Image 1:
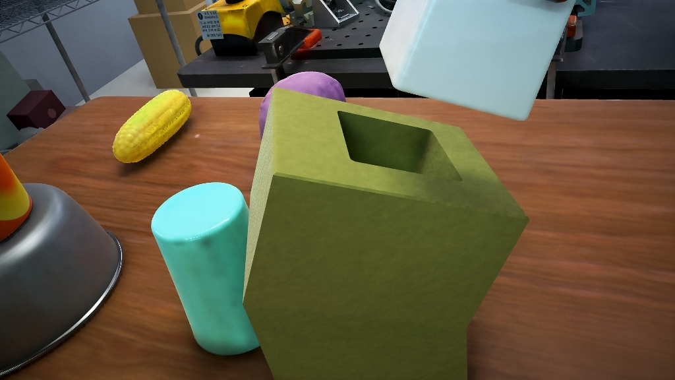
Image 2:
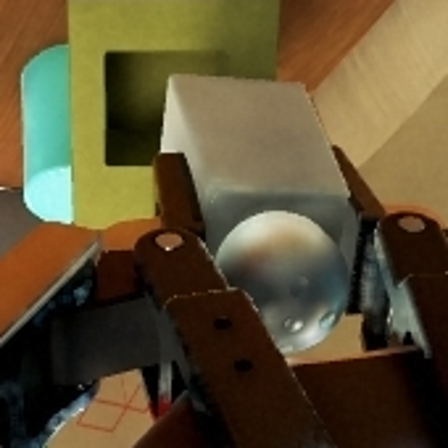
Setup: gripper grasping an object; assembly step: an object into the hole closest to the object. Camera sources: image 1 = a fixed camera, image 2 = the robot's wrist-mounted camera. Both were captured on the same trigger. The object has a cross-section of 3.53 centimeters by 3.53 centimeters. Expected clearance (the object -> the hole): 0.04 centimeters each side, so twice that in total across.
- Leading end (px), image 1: (445, 82)
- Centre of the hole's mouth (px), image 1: (396, 143)
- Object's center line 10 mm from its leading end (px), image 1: (459, 46)
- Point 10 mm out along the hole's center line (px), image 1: (406, 115)
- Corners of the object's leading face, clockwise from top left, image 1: (377, 47), (486, 76), (527, 124), (391, 90)
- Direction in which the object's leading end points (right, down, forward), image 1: [-0.26, 0.82, 0.51]
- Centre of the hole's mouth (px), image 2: (165, 110)
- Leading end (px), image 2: (228, 141)
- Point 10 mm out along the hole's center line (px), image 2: (167, 122)
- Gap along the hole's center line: 27 mm
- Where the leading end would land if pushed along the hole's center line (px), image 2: (216, 104)
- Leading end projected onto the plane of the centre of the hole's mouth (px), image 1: (411, 167)
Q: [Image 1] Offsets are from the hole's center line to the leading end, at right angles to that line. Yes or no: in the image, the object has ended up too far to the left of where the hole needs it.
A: No
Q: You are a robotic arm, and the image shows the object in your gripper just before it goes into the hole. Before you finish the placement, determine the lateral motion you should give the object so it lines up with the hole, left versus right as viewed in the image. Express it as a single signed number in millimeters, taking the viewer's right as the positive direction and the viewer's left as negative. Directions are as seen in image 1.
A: -7 mm
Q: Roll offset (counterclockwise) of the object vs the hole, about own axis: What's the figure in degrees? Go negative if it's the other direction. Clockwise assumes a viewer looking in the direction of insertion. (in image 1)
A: -5
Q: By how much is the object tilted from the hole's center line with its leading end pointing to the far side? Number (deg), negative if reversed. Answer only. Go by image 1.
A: 1
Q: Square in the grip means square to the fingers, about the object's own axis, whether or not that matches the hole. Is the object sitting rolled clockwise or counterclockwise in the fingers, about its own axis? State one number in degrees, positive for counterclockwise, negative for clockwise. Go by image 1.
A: -6
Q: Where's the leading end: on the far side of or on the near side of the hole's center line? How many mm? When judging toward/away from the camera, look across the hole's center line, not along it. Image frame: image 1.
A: 13 mm to the near side
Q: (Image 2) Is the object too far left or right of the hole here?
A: right
